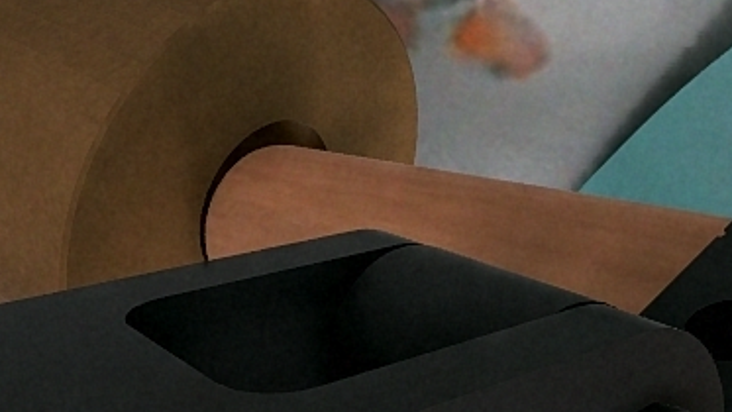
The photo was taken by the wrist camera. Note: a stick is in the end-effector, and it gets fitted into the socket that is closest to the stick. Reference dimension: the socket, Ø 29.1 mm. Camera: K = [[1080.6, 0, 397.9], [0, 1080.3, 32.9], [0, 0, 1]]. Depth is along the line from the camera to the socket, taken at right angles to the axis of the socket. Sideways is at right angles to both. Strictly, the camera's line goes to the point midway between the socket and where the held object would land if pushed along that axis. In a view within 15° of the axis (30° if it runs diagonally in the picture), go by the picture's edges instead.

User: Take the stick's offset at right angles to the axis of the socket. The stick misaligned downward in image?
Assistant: Yes

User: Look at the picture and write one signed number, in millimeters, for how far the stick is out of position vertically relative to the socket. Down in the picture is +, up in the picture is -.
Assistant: +3 mm

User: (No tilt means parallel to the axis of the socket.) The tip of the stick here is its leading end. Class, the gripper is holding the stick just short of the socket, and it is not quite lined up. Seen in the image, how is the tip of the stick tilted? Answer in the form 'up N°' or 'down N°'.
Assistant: down 8°

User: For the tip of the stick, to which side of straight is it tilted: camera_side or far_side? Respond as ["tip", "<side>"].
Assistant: ["tip", "far_side"]

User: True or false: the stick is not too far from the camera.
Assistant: True

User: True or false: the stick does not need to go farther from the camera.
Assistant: False

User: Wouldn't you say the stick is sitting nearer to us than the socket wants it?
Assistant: Yes
